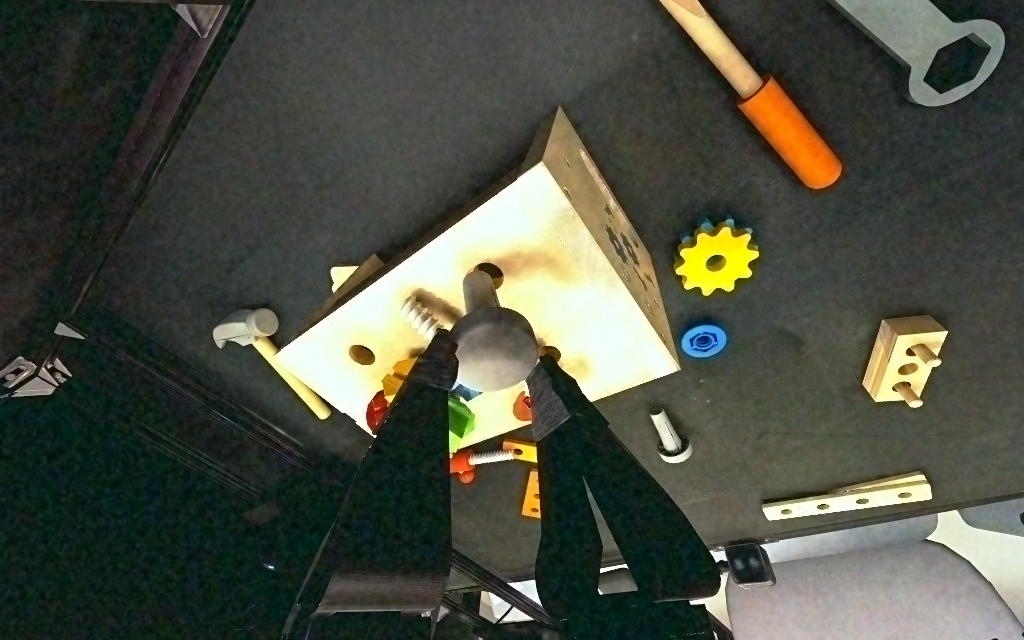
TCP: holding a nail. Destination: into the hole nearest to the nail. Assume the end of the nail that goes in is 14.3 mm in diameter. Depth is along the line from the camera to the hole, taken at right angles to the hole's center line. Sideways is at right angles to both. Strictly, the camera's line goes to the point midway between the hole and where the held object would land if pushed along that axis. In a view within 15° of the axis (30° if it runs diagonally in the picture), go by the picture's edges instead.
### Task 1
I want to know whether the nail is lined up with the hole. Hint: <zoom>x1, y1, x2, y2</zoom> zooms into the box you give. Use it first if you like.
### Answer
<zoom>420, 210, 570, 360</zoom>
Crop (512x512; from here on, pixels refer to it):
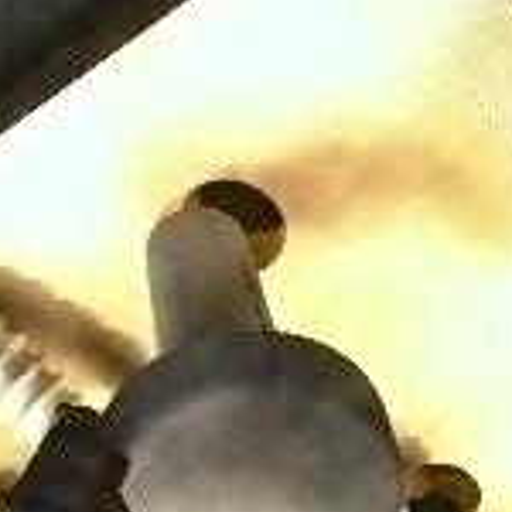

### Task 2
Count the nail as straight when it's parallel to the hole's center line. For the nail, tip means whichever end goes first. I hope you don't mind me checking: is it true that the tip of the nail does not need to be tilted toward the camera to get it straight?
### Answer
No

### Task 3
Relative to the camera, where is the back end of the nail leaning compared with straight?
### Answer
Toward the camera

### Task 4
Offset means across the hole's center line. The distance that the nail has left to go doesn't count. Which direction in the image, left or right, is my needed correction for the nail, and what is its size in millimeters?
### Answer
Right, 3.3 mm

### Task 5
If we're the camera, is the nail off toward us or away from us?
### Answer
away from us
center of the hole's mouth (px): (231, 229)
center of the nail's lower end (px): (196, 251)
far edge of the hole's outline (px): (213, 271)
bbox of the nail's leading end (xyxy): [144, 205, 247, 296]
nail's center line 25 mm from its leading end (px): (219, 353)
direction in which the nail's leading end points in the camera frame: [-0.18, -0.56, 0.81]
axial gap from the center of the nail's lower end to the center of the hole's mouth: 6.1 mm
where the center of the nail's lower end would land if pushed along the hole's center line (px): (205, 228)
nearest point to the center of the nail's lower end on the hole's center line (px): (222, 252)
